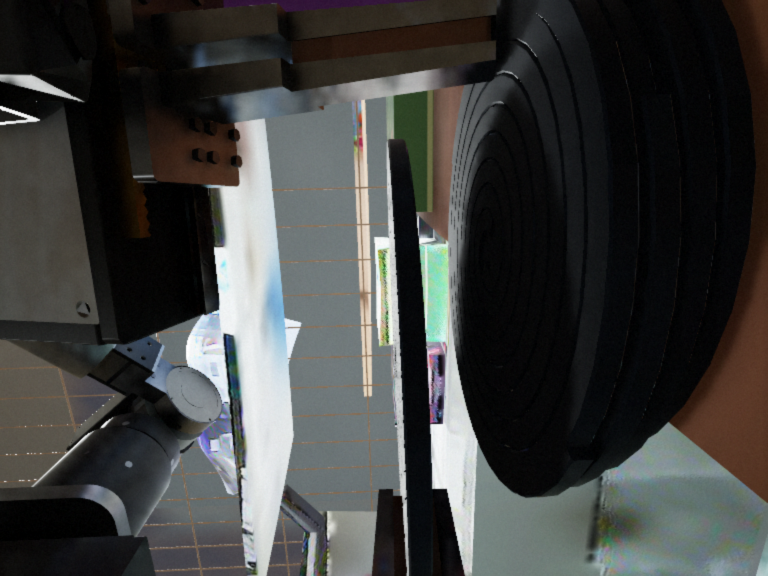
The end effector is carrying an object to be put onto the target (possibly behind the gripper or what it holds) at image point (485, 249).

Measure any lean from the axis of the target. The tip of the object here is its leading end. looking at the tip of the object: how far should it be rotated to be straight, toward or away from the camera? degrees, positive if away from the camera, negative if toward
+2°

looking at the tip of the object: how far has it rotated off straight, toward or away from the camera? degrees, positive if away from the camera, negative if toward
-2°

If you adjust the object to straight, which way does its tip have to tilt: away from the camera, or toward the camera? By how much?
Away from the camera, 2 degrees

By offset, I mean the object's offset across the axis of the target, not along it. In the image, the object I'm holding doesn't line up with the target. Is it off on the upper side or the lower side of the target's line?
lower

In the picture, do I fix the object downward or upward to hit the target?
Fix it upward in the picture.

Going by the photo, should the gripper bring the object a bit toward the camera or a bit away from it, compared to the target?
A bit toward the camera, 10.4 mm.

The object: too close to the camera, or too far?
Too far

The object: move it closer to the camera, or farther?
Closer
